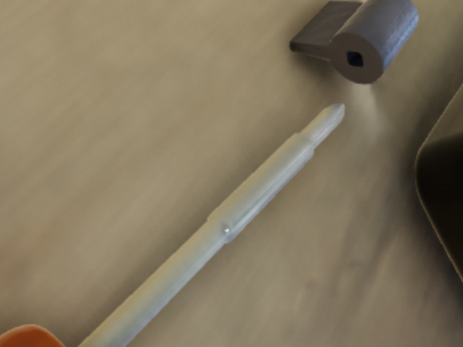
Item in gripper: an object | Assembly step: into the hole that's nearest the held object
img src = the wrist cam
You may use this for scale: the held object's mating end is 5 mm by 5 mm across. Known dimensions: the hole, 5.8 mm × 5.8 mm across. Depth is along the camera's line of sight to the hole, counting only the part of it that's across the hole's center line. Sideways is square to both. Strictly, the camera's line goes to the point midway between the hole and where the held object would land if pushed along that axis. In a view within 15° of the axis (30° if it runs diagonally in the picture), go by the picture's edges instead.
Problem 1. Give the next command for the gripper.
Swing the object's tail end 5.8° to the right, pivoting on its leading end. Roll it 16.2° clockwise, as seen from its tail end. Shift the object 5.7 mm to the left and 0.6 mm toward the viewer. Then slide it straight in.

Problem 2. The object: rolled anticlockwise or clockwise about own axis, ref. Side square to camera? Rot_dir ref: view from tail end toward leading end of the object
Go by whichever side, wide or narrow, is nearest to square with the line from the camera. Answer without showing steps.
clockwise

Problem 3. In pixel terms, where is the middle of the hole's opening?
(354, 59)

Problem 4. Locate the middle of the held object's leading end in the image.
(343, 104)

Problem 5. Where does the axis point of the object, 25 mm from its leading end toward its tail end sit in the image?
(296, 151)

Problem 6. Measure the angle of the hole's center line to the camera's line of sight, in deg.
43.9

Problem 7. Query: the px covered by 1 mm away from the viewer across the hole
2.2

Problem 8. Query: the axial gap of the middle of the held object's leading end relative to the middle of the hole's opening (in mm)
18.3

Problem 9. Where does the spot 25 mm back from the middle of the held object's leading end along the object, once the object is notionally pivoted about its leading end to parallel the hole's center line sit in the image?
(302, 158)
